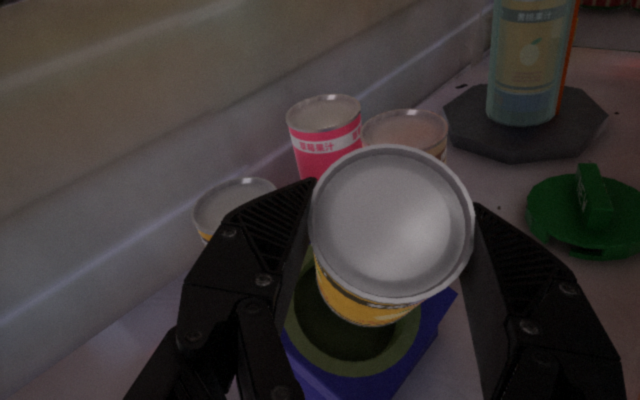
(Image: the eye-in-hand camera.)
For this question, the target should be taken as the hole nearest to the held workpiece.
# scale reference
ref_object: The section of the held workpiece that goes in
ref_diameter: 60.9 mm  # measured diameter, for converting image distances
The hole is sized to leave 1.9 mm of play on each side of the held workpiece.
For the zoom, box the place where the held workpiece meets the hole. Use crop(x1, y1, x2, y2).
crop(230, 90, 540, 400)
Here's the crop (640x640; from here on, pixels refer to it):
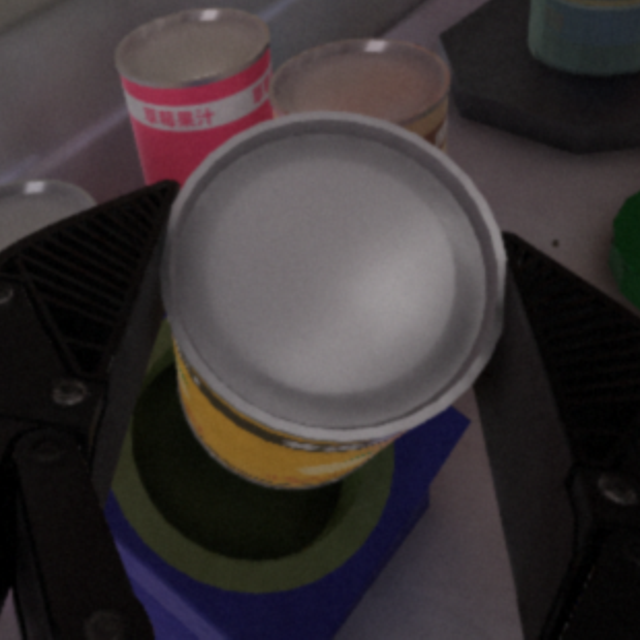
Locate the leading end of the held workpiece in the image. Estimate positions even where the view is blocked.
(288, 374)
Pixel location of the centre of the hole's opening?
(250, 433)
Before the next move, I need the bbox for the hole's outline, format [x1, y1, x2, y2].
[131, 322, 367, 560]
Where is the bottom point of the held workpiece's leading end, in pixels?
(293, 490)
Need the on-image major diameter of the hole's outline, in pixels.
245
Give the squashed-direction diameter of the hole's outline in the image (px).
228
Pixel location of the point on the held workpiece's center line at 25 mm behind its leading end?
(297, 353)
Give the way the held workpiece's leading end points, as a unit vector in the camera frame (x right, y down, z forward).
[0.02, 0.36, 0.93]
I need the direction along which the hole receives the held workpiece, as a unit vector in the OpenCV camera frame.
[-0.13, 0.45, 0.88]
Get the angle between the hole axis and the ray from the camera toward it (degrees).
18
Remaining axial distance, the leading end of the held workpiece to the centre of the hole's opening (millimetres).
6 mm
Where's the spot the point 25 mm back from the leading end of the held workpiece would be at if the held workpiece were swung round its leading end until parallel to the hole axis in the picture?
(312, 343)
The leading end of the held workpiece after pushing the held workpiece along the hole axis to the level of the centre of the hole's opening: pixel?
(283, 380)
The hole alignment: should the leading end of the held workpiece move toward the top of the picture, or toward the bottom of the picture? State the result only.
down
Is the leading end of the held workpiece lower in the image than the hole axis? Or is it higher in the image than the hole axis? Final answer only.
higher
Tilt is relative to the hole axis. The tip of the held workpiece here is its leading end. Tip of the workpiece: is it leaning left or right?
Right.
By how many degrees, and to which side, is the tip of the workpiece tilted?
9° to the right
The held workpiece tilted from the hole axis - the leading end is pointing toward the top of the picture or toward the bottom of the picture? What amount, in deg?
6° up
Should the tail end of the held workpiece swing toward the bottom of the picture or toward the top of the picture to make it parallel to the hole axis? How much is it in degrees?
6° up
